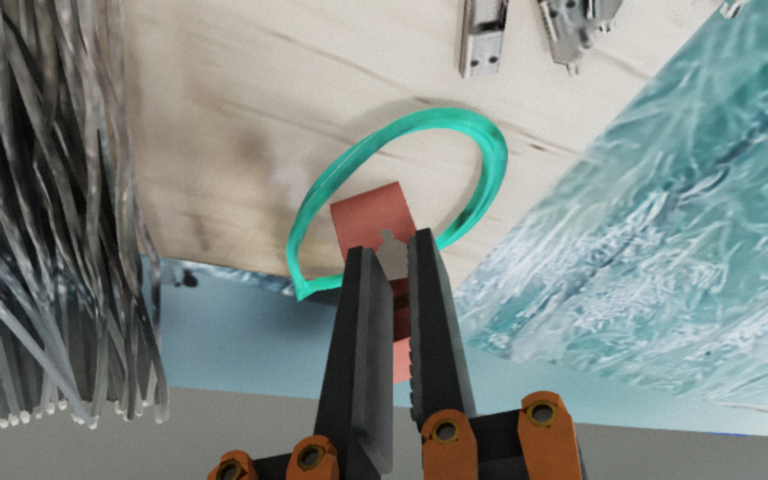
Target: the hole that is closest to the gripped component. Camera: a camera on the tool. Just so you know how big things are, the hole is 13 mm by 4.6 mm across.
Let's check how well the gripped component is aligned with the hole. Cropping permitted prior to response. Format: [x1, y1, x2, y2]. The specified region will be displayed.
[340, 200, 490, 350]
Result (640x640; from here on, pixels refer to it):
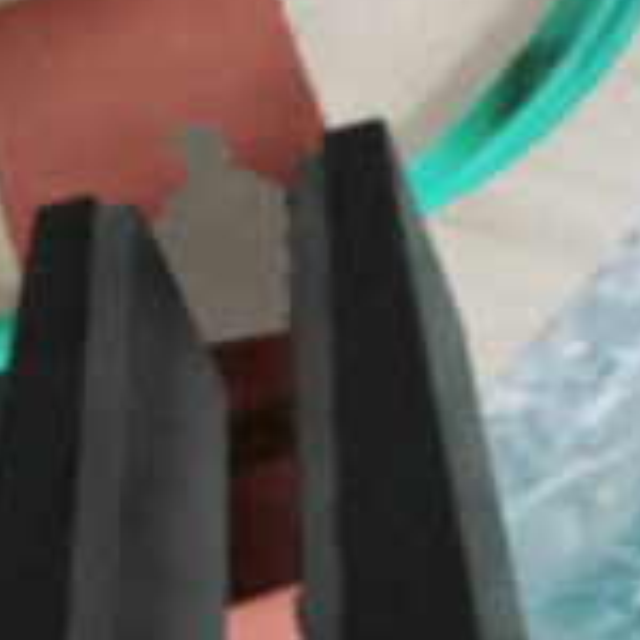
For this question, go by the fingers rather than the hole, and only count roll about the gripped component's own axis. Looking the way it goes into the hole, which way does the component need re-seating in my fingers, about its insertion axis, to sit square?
Counterclockwise
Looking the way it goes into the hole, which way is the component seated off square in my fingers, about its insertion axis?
Clockwise
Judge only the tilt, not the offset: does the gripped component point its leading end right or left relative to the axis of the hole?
right
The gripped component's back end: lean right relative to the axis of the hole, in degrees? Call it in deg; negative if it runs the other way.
-2
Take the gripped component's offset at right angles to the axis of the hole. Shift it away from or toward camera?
Away
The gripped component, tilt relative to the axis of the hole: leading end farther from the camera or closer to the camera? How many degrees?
18° closer
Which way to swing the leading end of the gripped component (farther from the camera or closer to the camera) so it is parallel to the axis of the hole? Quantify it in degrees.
18° farther
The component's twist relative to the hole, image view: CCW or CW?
CW
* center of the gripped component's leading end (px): [274, 347]
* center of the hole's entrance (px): [272, 429]
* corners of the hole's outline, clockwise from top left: [184, 432], [344, 378], [361, 426], [199, 481]
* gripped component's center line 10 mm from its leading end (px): [230, 242]
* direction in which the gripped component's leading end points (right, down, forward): [0.33, 0.77, 0.55]
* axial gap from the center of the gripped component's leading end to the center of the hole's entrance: 13.2 mm
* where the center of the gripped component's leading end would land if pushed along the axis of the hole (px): [307, 440]
